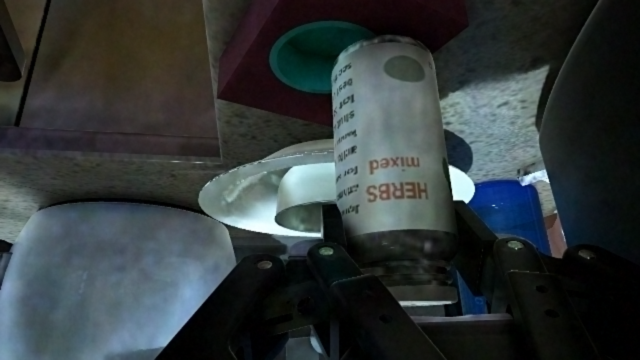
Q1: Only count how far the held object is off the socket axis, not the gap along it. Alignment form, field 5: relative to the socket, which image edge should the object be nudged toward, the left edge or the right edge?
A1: Left edge
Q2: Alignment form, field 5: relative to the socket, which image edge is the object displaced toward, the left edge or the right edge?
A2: Right edge
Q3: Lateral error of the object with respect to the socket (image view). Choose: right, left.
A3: Right
